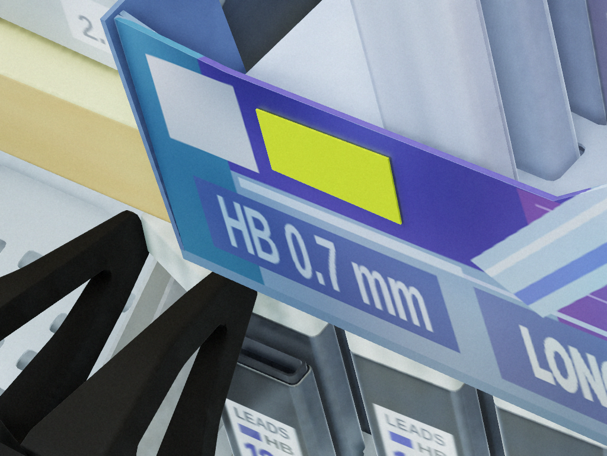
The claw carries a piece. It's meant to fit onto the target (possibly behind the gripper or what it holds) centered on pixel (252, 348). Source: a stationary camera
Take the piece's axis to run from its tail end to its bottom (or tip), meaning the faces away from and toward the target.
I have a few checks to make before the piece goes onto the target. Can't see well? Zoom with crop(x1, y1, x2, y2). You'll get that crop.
crop(80, 130, 360, 410)
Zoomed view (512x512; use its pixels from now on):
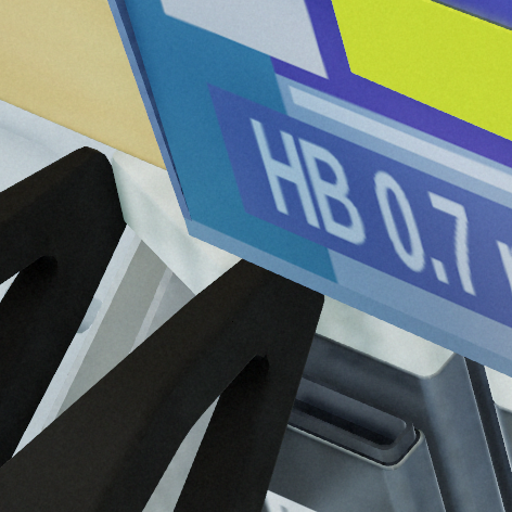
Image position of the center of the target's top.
[315, 399]
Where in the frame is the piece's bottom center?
[203, 264]
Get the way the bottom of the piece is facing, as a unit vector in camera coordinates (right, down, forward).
[0.12, 0.75, 0.65]
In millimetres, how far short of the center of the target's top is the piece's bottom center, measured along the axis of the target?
19.4 mm
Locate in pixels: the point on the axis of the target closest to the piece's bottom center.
[286, 301]
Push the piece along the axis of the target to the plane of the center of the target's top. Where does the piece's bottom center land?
[233, 363]
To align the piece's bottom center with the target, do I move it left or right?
right
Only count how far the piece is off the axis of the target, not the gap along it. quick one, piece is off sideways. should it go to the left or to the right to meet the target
to the right
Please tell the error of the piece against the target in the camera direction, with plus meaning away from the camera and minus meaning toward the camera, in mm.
+11.3 mm
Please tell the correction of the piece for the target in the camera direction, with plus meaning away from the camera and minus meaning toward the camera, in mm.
-11.3 mm
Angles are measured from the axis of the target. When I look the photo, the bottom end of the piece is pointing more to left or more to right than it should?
left
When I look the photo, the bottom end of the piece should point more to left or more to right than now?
right
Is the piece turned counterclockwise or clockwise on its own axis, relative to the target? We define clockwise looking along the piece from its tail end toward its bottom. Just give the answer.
clockwise
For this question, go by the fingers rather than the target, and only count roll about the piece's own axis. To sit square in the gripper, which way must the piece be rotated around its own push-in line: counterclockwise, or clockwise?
It must be rotated counterclockwise, by 19.2 degrees.
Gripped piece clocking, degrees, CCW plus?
-19.2°
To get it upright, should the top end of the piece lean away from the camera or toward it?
toward
